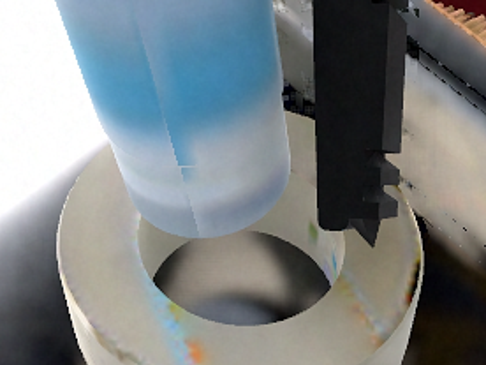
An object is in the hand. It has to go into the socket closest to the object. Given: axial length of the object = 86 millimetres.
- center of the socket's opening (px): (242, 239)
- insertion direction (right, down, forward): [-0.06, 0.45, 0.89]
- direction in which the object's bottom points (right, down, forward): [0.05, 0.41, 0.91]
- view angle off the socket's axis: 36.1°
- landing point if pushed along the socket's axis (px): (210, 204)
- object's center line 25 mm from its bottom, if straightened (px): (200, 19)

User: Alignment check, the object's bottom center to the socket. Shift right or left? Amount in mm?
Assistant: right, 4 mm

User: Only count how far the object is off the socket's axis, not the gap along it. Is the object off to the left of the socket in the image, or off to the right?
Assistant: It's off to the left.

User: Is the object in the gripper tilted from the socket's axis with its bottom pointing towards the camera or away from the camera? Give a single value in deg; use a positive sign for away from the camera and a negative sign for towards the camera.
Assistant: 2.4

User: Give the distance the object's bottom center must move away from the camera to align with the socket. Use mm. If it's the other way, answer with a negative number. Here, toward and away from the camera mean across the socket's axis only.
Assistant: -6
